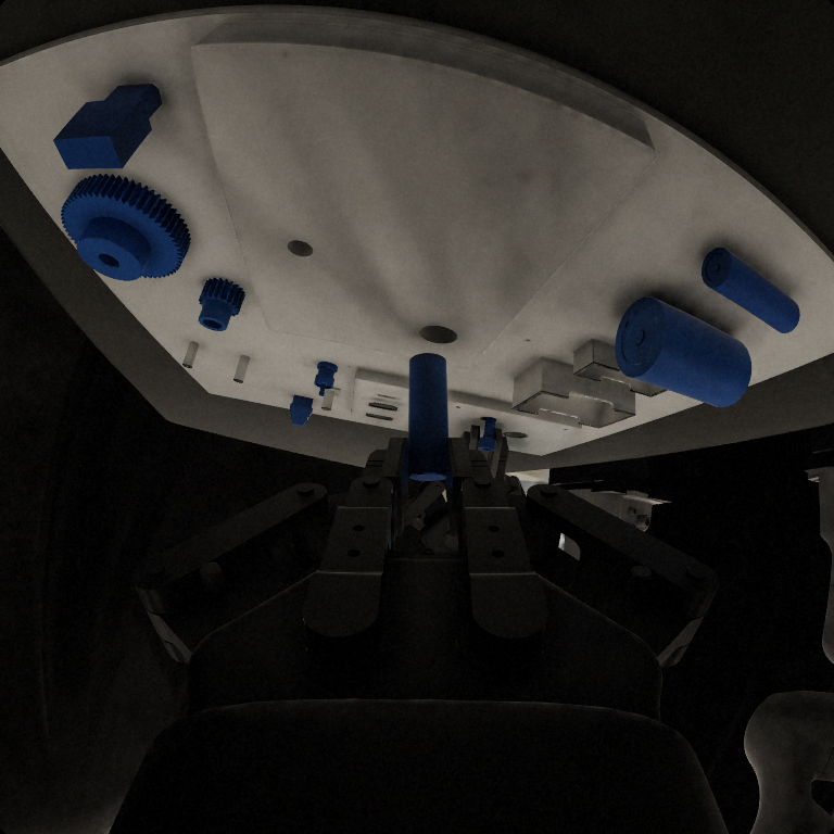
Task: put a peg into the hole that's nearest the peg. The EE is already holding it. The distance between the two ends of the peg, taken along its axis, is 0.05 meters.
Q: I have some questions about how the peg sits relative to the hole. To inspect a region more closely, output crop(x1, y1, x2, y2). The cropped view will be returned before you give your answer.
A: crop(280, 290, 530, 540)
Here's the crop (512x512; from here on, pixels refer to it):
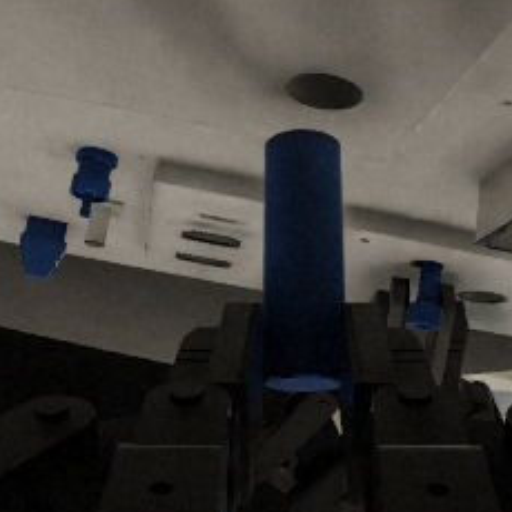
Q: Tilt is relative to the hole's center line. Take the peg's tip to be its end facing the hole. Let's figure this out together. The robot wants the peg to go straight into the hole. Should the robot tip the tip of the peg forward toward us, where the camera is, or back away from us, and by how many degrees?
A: Forward toward us, 4 degrees.
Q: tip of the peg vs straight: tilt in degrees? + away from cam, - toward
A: +4°
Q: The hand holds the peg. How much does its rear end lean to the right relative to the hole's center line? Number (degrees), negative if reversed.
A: 8
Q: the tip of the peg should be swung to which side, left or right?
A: right
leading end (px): [302, 145]
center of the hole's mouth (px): [324, 92]
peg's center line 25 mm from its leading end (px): [303, 258]
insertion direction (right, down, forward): [0.14, -0.96, 0.25]
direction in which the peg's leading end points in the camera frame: [0.00, -0.95, 0.31]
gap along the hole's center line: 12.8 mm
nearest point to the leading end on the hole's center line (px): [316, 147]
